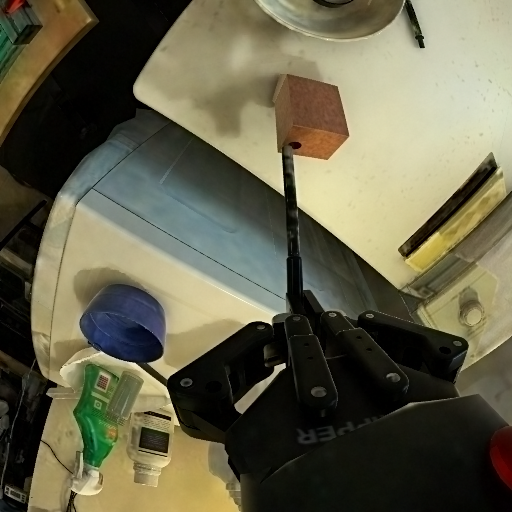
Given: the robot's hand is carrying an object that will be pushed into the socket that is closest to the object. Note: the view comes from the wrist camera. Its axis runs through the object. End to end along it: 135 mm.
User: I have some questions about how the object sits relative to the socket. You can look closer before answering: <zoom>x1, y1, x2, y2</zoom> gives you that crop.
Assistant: <zoom>230, 100, 330, 200</zoom>
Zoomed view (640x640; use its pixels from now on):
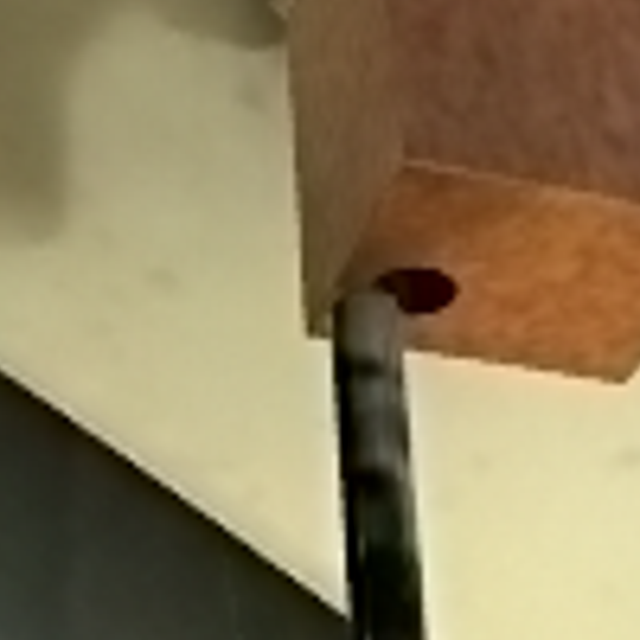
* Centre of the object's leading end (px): [363, 302]
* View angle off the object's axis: 57°
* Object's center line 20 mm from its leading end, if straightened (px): [373, 447]
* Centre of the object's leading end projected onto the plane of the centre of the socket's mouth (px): [361, 276]
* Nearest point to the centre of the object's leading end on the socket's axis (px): [415, 318]
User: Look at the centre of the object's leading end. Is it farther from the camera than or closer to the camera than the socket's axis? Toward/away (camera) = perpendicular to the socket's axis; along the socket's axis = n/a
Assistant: Closer
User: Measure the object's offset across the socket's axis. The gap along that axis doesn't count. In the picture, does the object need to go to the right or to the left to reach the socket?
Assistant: It needs to go to the right.
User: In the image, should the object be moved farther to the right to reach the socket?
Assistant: Yes
